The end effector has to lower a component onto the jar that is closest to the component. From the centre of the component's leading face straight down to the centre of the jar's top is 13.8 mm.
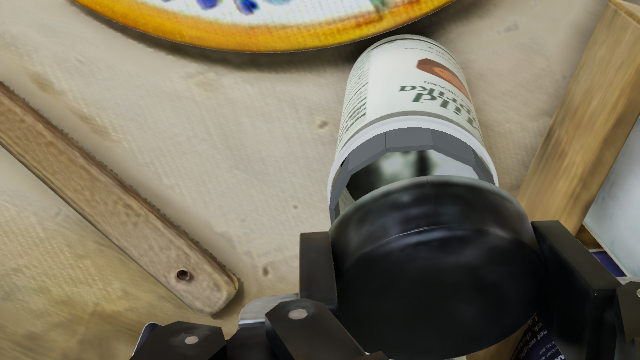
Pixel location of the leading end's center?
(426, 250)
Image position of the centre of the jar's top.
(413, 222)
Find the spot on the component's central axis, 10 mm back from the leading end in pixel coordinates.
(432, 282)
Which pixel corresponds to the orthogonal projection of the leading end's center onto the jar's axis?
(416, 250)
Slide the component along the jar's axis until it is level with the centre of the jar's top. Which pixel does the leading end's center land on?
(423, 222)
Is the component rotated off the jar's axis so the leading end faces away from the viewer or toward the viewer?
toward
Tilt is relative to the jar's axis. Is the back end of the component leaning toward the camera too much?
No
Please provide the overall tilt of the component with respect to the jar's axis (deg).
18°
